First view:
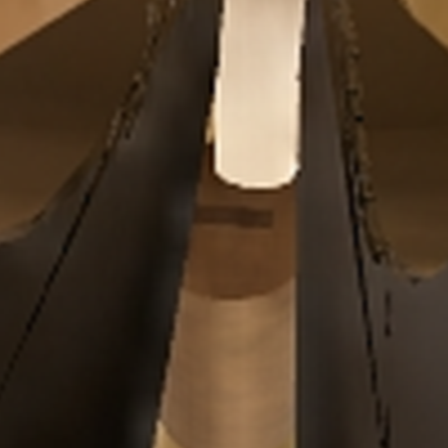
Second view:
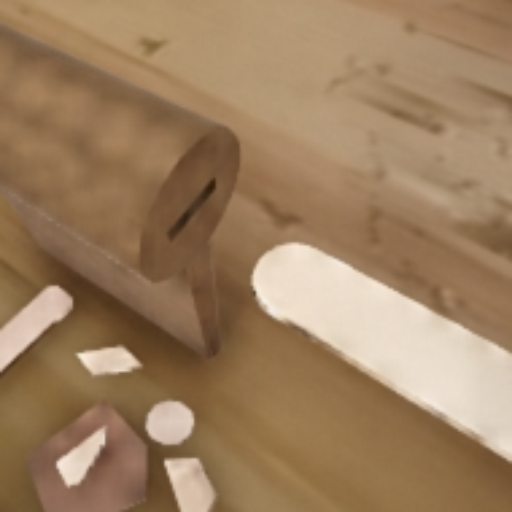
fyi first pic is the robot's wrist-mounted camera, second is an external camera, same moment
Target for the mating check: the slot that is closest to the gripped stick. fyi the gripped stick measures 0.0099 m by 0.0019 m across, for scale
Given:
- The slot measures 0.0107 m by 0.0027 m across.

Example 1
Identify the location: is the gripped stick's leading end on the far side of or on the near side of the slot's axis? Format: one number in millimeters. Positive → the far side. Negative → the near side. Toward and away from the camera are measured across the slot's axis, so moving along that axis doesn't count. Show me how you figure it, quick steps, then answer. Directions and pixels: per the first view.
The first view: leading end at (254, 181), slot at (232, 216)
The second view: leading end at (259, 262), slot at (192, 209)
Let g be the gap along the axis, d the offset away from the first view's camera, and s the offset to the right in the first view
s ≈ 2.7 mm
In the first view it looks 4.1 mm out along the axis: 0.48 g + 0.88 d - 0.01 s = 4.1
In the second view it looks 10.4 mm out along the axis: 0.92 g + 0.37 d - 0.15 s = 10.4
Solving: g = 12.6 mm, d = -2.2 mm
Final answer: -2.2
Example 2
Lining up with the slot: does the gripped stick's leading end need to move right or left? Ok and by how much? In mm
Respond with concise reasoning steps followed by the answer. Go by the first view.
Leading end at (254, 181), slot at (232, 216)
Gap along the axis ≈ 12.8 mm
Pushed straight in, it lands at (253, 232)
Its miss has a component of 21.3 px right
Scale that way ≈ 7.77 px/mm
Offset = 21.3 / 7.77 = 2.7 mm
Final answer: left, 2.7 mm
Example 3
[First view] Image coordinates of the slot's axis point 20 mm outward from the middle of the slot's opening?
(232, 133)
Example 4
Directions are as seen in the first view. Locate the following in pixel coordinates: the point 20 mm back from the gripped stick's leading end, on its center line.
(259, 90)
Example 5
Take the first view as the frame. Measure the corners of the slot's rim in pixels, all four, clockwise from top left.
(192, 203), (274, 210), (272, 228), (189, 222)
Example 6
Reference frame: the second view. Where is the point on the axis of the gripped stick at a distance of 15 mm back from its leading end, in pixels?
(371, 326)
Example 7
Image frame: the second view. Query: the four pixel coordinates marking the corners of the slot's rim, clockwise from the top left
(214, 176), (216, 188), (170, 243), (167, 232)
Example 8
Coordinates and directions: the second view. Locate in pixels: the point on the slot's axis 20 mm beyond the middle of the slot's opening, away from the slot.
(323, 281)
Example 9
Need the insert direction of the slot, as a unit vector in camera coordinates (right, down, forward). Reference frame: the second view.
[-0.76, -0.50, 0.41]
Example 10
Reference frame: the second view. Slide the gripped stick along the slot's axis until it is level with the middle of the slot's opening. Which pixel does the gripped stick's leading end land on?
(177, 216)
